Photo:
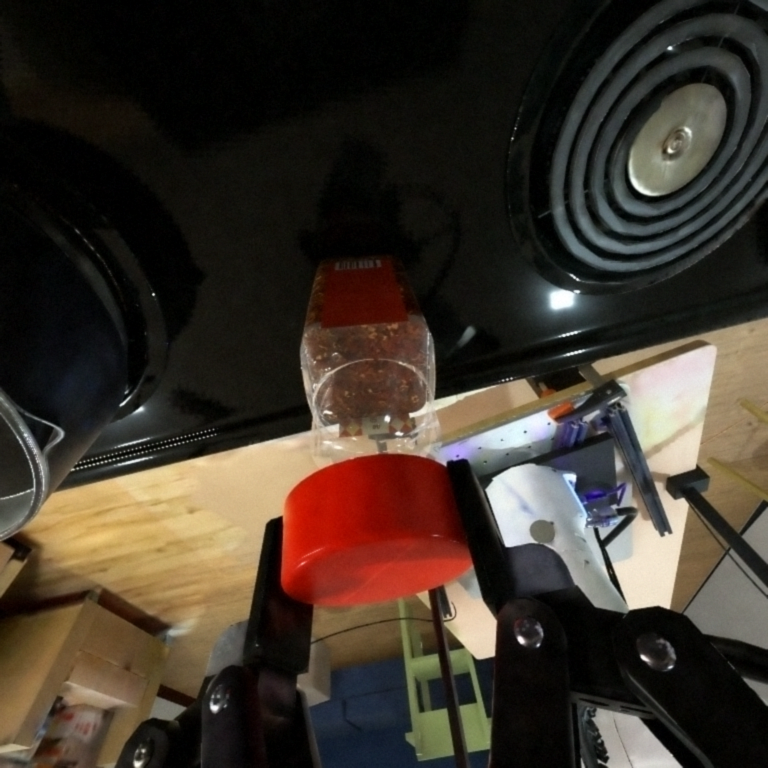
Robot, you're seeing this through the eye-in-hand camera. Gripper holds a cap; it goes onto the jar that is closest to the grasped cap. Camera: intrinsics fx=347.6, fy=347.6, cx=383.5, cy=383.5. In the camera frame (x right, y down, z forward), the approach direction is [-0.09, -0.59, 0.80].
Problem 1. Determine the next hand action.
Tilt the cap's back end 3° left and 9° to the near side, pivoting on its leading end. Move the cap 3 mm right. Then push it straight on.

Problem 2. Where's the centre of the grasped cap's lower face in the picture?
[373, 503]

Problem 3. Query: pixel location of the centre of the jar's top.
[377, 447]

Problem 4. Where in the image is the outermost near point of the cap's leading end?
[369, 454]

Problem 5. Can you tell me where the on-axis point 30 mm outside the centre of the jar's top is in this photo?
[384, 518]

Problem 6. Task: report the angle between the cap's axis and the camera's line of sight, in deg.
64°

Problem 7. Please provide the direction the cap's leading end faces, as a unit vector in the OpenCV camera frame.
[-0.15, -0.70, 0.70]

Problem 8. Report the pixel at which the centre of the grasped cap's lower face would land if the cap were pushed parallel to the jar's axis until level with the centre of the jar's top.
[369, 447]

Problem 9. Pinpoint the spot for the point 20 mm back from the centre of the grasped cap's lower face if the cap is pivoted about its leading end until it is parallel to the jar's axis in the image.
[378, 565]
